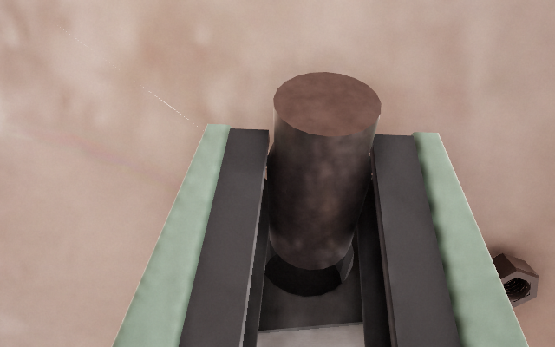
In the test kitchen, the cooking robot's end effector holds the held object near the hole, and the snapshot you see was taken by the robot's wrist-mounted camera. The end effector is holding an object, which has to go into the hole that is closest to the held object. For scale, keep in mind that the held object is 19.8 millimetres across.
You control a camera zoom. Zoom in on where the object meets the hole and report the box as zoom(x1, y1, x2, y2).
zoom(180, 67, 460, 347)
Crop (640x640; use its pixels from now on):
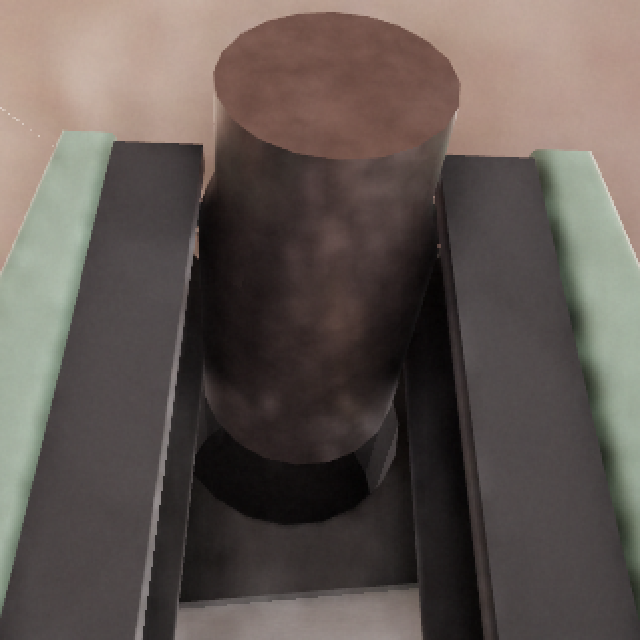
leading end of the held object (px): (297, 376)
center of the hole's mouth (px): (286, 416)
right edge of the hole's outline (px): (398, 433)
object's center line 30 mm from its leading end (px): (324, 164)
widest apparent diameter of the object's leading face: 191 px
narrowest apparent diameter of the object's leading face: 160 px
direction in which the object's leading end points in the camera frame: [0.00, 0.67, 0.74]
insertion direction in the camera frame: [0.00, 0.66, 0.75]
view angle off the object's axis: 33 degrees
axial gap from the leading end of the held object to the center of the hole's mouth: 2.9 mm
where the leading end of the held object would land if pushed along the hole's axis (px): (295, 390)
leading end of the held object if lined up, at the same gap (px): (288, 402)

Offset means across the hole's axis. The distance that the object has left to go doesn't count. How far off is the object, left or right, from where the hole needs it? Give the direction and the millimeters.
0.6 mm right

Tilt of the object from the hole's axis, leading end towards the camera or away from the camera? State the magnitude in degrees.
towards, 1 degree

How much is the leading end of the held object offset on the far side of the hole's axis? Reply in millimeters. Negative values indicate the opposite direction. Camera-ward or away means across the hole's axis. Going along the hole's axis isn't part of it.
3.2

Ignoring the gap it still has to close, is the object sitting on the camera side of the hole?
No
